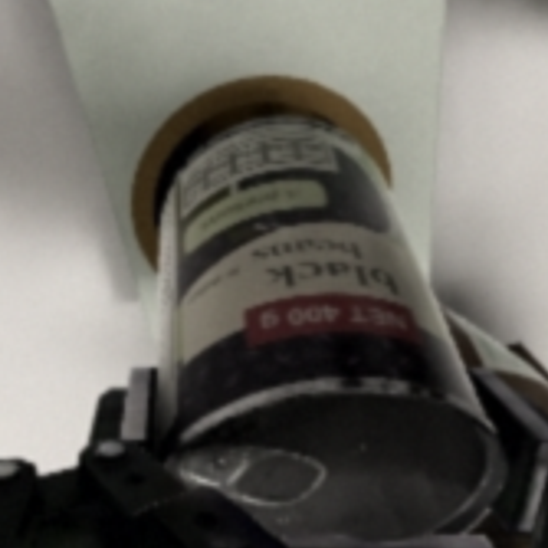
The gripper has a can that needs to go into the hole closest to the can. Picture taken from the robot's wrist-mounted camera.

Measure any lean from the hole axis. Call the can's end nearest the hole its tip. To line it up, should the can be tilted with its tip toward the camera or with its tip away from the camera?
Tilt it 5° with its tip away from the camera.
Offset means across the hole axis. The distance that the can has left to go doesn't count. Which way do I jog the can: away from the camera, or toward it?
away
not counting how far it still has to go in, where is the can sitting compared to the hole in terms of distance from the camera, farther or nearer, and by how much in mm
nearer, 4 mm
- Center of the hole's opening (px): (259, 211)
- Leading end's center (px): (271, 222)
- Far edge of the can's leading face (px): (284, 303)
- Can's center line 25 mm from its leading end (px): (280, 269)
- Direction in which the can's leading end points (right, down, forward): [-0.01, -0.73, 0.68]
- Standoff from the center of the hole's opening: 16 mm
